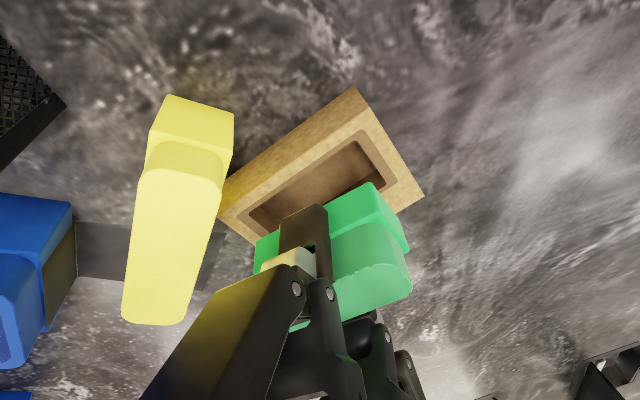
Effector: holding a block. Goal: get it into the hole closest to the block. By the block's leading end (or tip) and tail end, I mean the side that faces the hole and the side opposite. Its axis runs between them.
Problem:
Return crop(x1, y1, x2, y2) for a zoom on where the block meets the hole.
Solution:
crop(180, 70, 440, 330)
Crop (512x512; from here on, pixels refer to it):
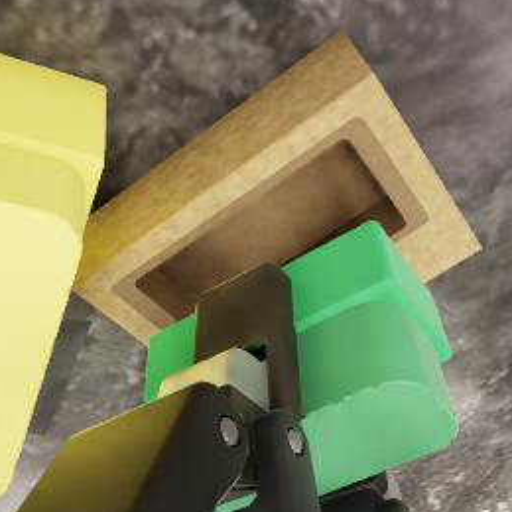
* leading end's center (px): (289, 318)
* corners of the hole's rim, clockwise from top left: (131, 283), (345, 135), (408, 225), (212, 349)
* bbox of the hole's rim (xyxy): [131, 135, 408, 349]
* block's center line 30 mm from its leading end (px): (302, 425)
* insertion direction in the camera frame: [-0.18, -0.61, 0.77]
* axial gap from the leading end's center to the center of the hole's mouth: 20.1 mm
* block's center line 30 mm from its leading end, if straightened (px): (317, 416)
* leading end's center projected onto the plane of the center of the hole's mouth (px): (274, 266)

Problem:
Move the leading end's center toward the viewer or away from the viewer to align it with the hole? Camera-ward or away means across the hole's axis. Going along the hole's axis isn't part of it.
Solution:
toward

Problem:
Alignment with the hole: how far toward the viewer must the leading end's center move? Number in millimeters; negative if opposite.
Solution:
4.5

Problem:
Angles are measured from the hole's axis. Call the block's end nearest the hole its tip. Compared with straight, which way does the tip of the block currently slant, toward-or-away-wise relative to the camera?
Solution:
Toward the camera

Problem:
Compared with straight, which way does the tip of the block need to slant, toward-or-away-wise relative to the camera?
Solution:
Away from the camera

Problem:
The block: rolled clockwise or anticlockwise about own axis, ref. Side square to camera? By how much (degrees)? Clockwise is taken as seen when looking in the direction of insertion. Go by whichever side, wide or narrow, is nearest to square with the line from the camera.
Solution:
anticlockwise, 28°
